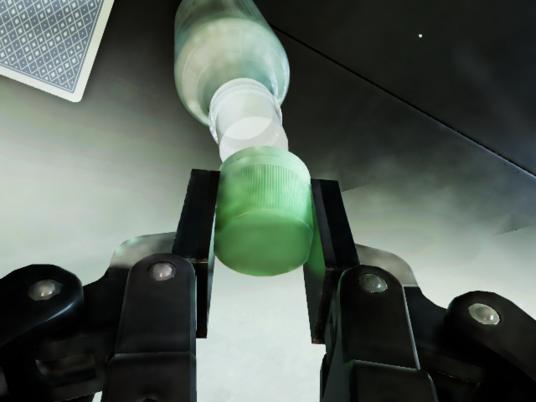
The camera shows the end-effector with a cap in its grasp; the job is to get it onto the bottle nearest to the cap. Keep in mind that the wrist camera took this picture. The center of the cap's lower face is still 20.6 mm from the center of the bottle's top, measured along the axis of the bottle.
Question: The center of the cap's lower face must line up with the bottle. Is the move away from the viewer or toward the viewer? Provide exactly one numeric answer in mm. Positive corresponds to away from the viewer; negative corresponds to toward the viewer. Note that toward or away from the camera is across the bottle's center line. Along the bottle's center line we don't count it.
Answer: 0.1
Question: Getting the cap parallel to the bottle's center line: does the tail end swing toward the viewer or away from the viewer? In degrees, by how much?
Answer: Toward, 10°
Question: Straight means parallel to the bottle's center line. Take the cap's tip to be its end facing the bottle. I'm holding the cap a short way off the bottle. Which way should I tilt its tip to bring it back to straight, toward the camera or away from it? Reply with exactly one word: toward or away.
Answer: away
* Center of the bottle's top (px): (254, 148)
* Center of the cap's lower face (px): (263, 182)
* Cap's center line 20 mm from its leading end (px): (262, 238)
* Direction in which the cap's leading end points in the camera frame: [0.00, -0.70, 0.72]
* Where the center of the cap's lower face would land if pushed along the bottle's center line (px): (253, 148)
